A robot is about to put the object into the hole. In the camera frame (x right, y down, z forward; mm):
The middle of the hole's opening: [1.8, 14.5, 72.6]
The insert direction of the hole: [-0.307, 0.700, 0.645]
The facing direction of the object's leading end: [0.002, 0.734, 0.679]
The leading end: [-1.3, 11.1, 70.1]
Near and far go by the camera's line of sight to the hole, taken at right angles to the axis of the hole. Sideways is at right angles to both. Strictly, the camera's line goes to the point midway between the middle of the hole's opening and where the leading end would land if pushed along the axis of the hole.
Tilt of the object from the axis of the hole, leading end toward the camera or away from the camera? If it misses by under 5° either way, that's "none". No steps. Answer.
Away
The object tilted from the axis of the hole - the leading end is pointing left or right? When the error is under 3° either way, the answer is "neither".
Right
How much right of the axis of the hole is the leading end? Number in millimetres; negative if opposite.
-4.1
